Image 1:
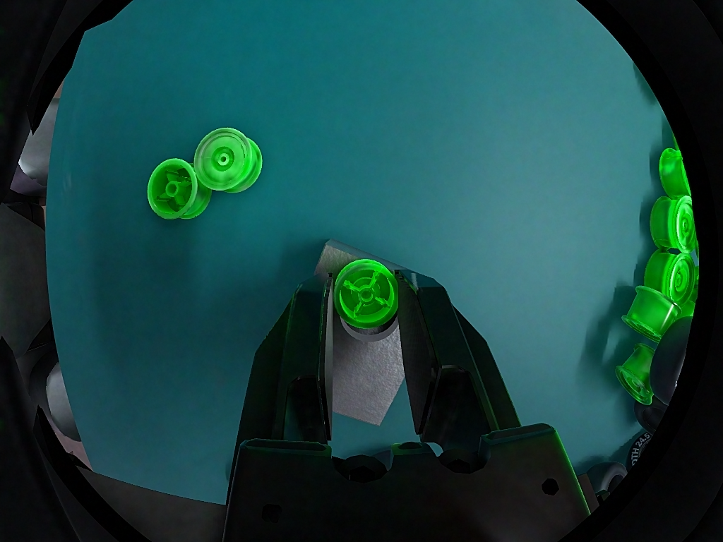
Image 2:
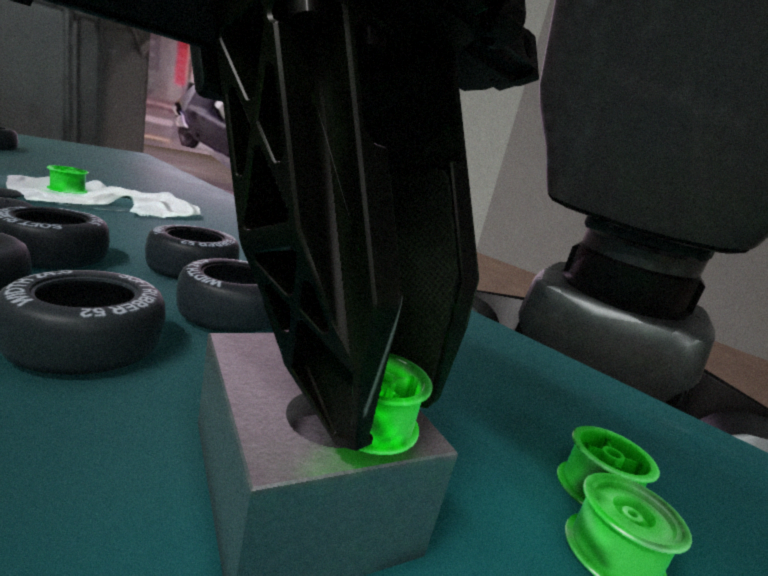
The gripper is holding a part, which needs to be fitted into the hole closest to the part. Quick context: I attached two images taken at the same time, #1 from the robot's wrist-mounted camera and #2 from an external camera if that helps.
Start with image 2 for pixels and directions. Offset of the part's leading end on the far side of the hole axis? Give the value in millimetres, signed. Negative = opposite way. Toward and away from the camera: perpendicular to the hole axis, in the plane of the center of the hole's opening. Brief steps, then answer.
Image 2: leading end at (373, 422), hole at (333, 416)
Image 1: leading end at (364, 289), hole at (370, 313)
Let g be the gap along the axis, d the offset away from image 2's camera, and s the offset to the right in image 2
s ≈ 8.9 mm
In image 2 it looks 0.3 mm out along the axis: 0.83 g + 0.56 d - 0.03 s = 0.3
In image 1 it looks -0.6 mm across the axis (right is positive): -0.88 d - 0.47 s = -0.6
Solving: g = 3.4 mm, d = -4.1 mm
Answer: -4.1
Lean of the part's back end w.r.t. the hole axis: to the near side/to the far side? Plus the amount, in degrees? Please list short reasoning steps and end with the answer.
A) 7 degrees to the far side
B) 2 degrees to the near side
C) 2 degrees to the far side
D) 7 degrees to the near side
If it were straight, the part would be seen about 56° from end-on
It's seen about 54° from end-on
Its back end leans 56 - 54 = 2° to the near side, so its leading end points to the far side
Answer: B
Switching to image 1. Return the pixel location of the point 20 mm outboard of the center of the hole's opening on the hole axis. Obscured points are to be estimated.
(373, 332)
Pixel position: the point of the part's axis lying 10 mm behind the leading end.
(366, 295)
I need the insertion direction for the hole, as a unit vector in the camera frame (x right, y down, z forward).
[-0.02, -0.15, 0.99]
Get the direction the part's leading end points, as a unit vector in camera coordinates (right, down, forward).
[-0.04, -0.14, 0.99]
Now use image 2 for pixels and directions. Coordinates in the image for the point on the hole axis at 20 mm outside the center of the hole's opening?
(351, 337)
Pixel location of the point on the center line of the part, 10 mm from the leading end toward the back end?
(383, 383)
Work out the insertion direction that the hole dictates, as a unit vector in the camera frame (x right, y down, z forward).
[-0.22, 0.93, 0.29]
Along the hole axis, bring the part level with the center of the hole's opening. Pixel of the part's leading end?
(369, 435)
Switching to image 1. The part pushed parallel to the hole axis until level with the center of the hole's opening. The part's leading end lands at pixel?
(364, 287)
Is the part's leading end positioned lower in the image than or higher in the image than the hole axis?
higher
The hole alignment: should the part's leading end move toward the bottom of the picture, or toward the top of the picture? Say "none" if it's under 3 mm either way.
down
